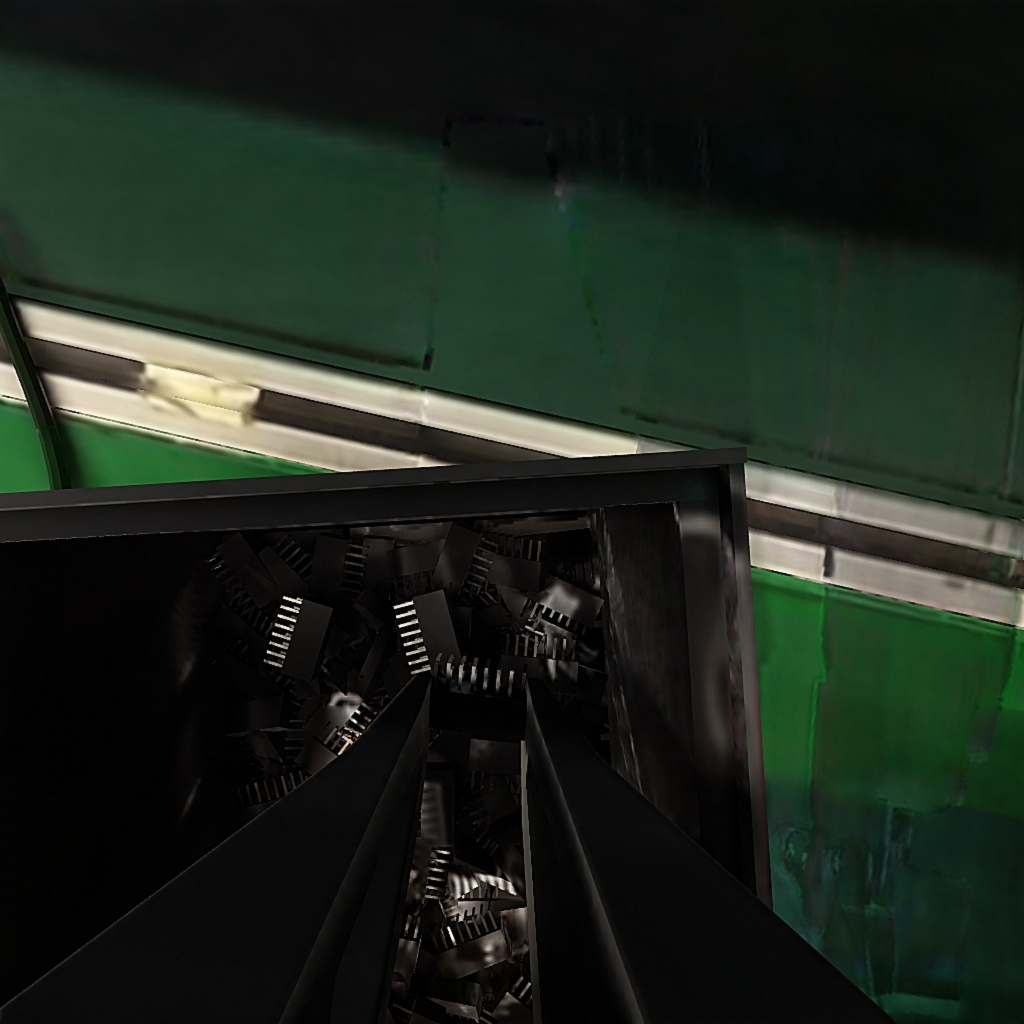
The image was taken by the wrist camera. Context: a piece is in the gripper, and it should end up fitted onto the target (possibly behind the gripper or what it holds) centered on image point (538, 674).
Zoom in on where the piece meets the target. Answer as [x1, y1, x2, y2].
[350, 510, 610, 770]
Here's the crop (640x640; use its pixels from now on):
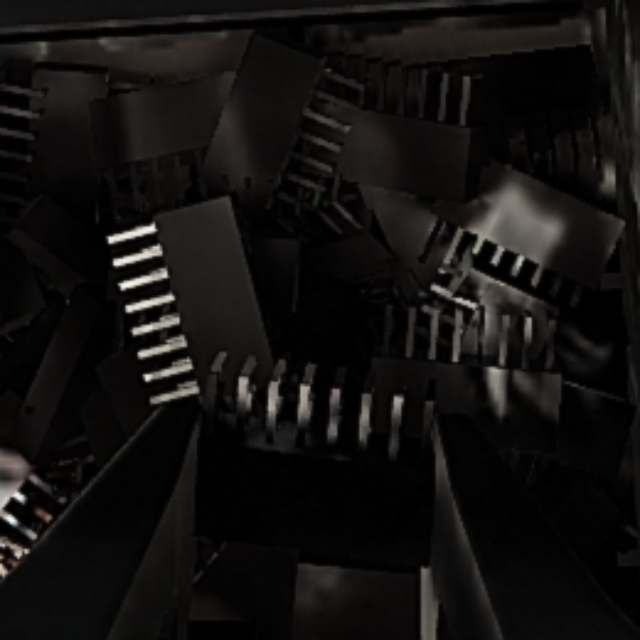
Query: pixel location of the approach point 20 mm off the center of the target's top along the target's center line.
[469, 470]
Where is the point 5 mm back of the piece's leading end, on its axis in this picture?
[311, 473]
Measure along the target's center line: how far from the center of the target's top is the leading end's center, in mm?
30 mm
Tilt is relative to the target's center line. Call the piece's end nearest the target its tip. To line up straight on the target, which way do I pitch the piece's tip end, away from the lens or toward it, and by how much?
Away from the lens, 11°
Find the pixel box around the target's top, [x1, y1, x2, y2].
[364, 355, 563, 454]
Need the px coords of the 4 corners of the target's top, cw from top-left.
[371, 355], [563, 373], [556, 454], [364, 436]
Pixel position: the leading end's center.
[321, 442]
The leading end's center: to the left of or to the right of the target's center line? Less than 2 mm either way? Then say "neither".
Left
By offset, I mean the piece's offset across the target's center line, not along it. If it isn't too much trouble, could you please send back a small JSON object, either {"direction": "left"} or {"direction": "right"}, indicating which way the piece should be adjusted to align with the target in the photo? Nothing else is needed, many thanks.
{"direction": "right"}
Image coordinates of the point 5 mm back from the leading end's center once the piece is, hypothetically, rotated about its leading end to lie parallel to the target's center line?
[315, 462]
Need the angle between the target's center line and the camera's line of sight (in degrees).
17 deg
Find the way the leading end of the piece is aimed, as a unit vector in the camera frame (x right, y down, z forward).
[0.09, -0.17, 0.98]
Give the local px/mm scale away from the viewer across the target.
9.3
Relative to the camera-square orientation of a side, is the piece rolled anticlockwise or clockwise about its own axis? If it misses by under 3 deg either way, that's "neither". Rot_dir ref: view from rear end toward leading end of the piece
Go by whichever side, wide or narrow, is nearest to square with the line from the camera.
Anticlockwise
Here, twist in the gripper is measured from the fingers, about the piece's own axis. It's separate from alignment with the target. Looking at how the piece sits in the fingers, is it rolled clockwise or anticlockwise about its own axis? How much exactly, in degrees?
Clockwise, 1 deg
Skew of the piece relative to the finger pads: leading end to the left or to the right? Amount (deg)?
Right, 8 deg
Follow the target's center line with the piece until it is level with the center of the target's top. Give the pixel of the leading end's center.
[344, 351]
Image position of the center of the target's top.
[463, 404]
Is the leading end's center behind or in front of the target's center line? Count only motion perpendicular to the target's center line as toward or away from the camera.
In front
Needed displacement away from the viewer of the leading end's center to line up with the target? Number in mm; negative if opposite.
5
